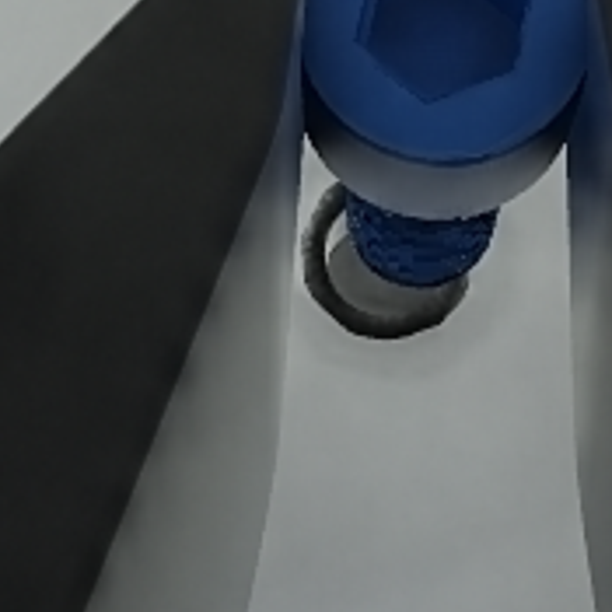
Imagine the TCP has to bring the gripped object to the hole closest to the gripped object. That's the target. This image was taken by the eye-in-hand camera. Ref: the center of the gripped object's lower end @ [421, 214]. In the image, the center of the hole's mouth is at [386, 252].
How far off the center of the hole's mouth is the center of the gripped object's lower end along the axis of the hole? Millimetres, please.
Hard to tell from nearly end-on: probably 32 to 47 mm. A side view would settle it.
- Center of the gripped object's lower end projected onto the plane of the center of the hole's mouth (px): [389, 364]
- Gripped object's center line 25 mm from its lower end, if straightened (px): [455, 52]
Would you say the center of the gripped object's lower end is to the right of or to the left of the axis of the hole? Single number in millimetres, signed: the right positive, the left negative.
+0.5
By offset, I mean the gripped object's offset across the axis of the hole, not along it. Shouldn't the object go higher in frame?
Yes
